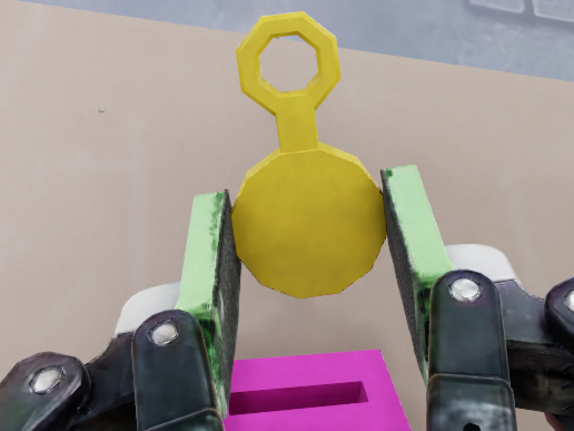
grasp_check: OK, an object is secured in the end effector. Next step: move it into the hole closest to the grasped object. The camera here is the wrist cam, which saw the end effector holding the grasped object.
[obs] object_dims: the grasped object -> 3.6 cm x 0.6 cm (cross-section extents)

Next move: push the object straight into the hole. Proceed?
No. Swing the object's rear end 16.0 degrees right and 11.3 degrees toward the camera, pivoting on its leading end. Twist it 10.3 degrees counterclockwise, as seen from its rear end. Shift the object 0.6 mm toward the camera. Then push it straight in.
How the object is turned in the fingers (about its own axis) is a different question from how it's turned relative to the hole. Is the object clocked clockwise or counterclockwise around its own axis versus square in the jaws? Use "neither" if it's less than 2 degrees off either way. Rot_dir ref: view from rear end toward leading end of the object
neither
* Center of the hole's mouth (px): [298, 397]
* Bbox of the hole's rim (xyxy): [226, 380, 369, 415]
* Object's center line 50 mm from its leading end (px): [291, 89]
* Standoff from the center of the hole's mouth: 34.5 mm
